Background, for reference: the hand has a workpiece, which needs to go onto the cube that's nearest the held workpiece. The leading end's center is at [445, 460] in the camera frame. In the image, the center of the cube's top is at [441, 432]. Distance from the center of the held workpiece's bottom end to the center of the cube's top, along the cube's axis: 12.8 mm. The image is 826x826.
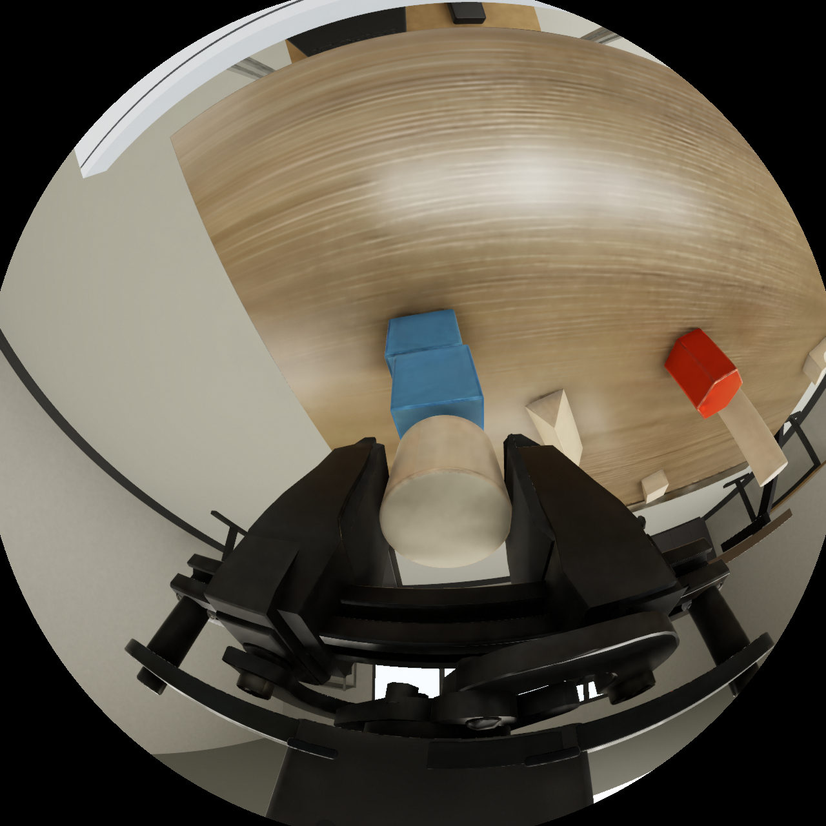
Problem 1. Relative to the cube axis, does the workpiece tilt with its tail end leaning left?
Yes

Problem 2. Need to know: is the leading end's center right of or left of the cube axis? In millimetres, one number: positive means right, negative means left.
+1

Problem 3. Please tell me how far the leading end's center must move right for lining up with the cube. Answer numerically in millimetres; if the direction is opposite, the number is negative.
-1

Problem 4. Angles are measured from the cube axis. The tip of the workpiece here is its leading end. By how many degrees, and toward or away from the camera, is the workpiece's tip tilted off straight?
27 degrees, away from the camera.

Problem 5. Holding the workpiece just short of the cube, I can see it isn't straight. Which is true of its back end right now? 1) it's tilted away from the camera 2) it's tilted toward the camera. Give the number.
2

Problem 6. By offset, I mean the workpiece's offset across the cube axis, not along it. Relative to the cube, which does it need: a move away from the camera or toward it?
away

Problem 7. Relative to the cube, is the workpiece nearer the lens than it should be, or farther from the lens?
Nearer
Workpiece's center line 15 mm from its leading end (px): [445, 489]
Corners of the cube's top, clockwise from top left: [388, 409], [484, 396], [484, 451], [406, 460]
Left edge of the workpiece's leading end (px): [397, 463]
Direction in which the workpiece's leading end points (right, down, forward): [0.10, -0.35, 0.93]
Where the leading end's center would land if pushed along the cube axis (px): [442, 427]
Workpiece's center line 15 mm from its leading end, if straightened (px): [449, 506]
